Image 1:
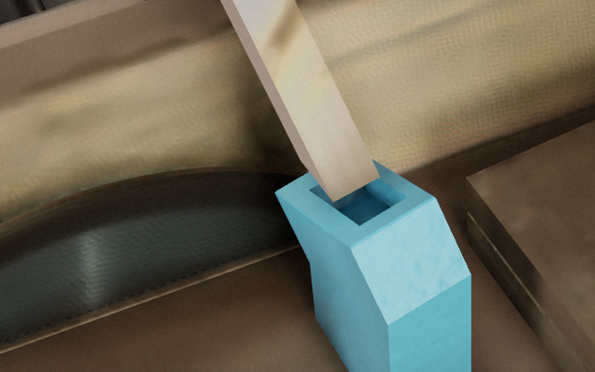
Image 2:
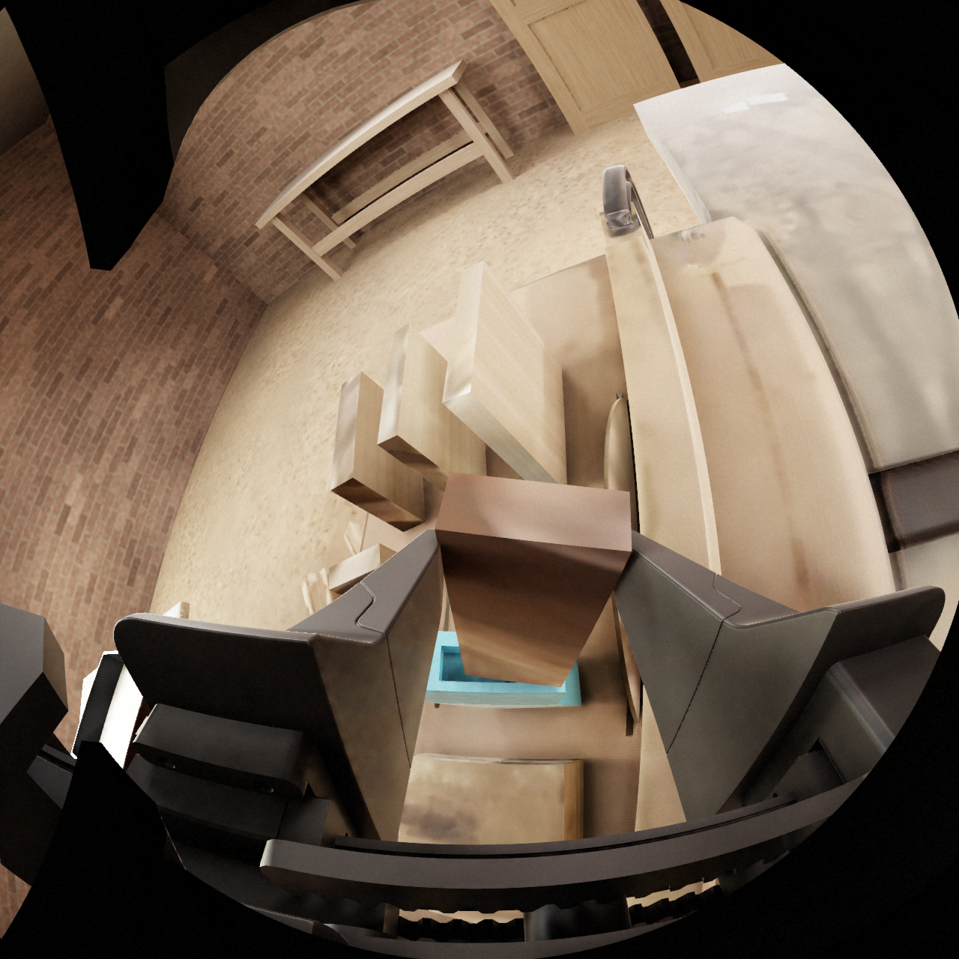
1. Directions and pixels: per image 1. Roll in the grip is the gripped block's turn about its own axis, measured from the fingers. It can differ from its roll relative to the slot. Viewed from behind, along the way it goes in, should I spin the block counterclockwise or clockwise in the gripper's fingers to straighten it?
counterclockwise

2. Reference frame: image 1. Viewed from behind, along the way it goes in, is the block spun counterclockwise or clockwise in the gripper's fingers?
clockwise

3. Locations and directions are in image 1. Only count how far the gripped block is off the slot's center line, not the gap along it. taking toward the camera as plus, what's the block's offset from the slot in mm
-12.4 mm

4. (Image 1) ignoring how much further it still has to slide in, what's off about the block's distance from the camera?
it's too far

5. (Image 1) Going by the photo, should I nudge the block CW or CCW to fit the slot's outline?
Nudge it 7° CCW.

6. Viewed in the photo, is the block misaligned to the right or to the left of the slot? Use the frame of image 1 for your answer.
Left

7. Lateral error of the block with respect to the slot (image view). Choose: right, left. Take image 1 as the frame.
Left

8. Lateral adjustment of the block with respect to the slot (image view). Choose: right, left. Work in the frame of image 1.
Right
